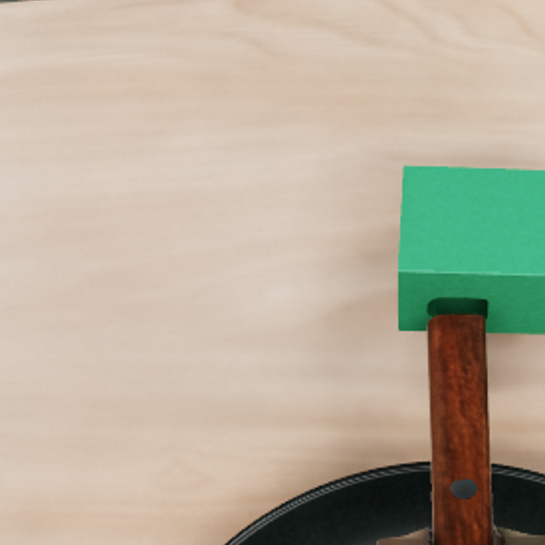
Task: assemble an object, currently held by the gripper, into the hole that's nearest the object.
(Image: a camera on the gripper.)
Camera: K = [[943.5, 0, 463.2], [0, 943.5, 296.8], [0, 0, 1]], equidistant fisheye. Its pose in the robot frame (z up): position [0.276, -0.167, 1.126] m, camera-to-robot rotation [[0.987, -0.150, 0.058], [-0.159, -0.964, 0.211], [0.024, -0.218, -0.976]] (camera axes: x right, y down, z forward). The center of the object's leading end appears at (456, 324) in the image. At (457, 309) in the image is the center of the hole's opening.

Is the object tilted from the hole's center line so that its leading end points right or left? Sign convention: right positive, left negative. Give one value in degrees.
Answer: -1.3

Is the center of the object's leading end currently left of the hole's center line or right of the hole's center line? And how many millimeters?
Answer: Left, 0.4 mm

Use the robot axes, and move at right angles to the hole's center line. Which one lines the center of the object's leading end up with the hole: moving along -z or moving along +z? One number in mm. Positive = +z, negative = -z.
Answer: 3.1

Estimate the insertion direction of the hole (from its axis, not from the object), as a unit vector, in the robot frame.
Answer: [0.15, 0.90, -0.42]

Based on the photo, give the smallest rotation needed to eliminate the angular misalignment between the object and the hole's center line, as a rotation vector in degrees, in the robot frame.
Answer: [9, -2, -1]

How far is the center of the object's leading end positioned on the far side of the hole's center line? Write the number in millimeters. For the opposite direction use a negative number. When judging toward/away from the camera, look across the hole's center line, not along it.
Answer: 3.4

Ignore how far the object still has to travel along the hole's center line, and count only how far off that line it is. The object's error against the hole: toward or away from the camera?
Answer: Away

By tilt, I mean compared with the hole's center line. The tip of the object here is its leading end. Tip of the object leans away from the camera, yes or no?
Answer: Yes

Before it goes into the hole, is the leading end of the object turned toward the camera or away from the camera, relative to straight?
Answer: away

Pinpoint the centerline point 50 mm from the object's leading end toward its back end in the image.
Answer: (460, 464)

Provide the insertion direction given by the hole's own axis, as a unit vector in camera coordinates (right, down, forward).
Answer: [0.00, -0.80, 0.60]

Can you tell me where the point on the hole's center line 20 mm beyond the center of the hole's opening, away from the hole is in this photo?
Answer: (457, 367)

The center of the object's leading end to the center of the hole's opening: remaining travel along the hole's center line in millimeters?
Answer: 2.7 mm

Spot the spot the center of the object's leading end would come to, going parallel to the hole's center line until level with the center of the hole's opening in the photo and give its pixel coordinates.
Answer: (456, 316)
